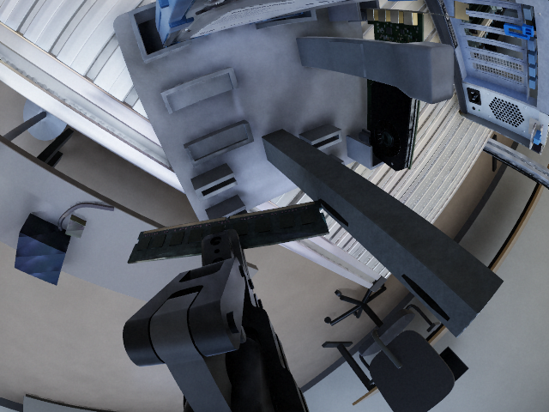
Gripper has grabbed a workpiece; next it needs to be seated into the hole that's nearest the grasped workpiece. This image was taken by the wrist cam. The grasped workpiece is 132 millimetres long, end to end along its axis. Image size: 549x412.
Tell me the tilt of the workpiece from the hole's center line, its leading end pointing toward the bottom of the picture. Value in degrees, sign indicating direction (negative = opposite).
17.0
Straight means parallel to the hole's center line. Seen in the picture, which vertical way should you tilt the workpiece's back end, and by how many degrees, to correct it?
Down, 17.0°
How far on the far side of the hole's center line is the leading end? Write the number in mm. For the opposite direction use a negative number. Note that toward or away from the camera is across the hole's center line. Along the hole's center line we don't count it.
-4.0
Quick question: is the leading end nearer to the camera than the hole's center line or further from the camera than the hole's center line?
nearer
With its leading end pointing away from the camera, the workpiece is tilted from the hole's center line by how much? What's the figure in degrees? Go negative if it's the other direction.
-15.6
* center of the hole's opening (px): [332, 211]
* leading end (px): [324, 215]
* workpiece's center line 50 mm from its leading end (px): [243, 230]
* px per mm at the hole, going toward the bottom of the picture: 1.6
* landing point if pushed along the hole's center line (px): [334, 210]
